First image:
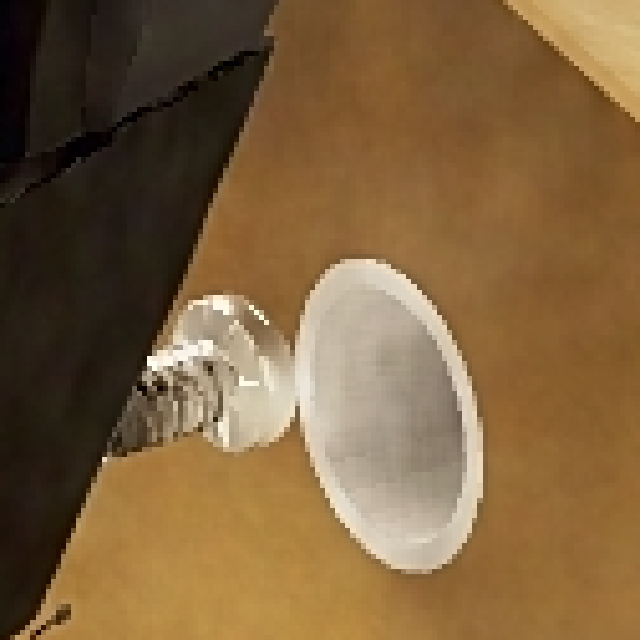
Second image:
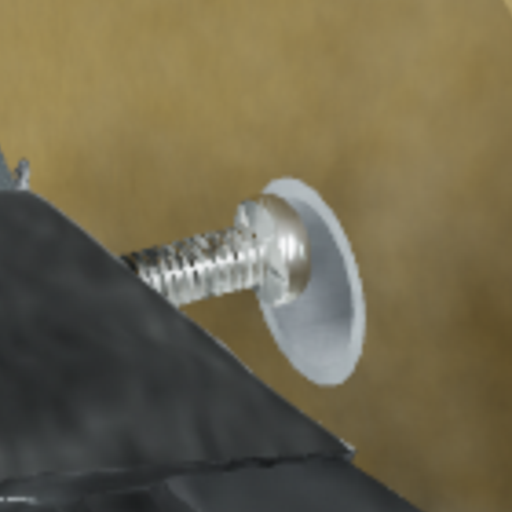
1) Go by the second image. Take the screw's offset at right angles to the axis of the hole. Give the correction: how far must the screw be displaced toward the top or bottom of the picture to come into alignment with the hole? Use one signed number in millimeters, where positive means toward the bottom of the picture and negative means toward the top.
+2.6 mm

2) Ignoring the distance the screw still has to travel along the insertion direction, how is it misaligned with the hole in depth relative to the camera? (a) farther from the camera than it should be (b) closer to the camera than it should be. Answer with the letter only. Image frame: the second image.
b

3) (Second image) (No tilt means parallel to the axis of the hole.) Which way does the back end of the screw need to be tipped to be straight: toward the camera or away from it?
The back end needs to be tipped toward the camera.

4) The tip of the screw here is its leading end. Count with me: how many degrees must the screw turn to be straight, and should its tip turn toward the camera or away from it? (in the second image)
4 degrees, away from the camera.

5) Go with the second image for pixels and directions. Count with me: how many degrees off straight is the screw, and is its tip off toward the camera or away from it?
4 degrees, toward the camera.
